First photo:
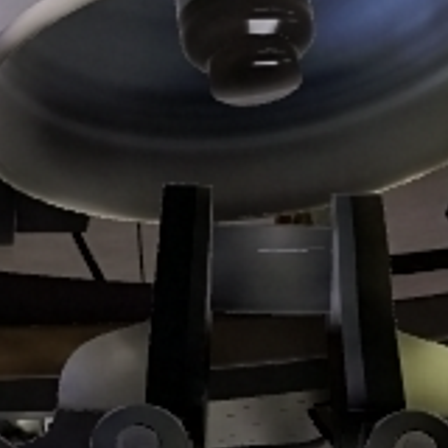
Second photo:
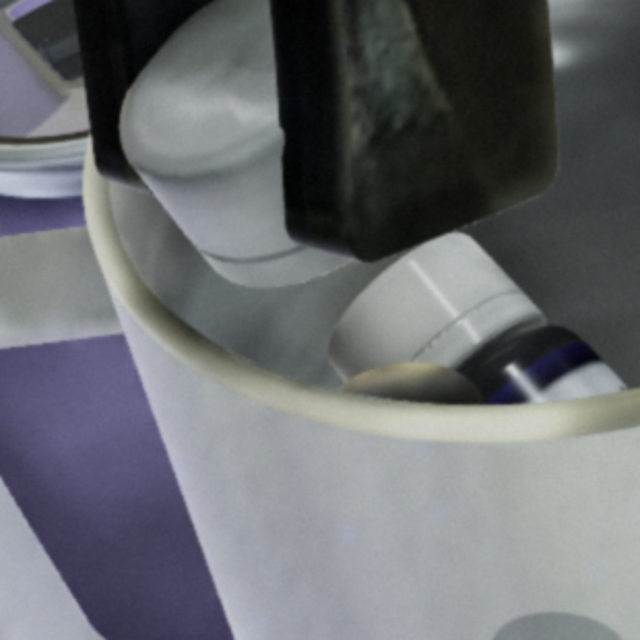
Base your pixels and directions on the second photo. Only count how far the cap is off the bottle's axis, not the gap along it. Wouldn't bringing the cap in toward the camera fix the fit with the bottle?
Yes
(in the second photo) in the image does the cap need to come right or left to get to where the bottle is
right
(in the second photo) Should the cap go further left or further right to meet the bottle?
right
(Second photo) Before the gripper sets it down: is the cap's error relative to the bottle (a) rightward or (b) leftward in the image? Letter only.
b
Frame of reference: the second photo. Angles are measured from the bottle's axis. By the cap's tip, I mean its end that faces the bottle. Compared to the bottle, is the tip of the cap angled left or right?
Right.
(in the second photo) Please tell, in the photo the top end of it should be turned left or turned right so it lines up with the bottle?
right
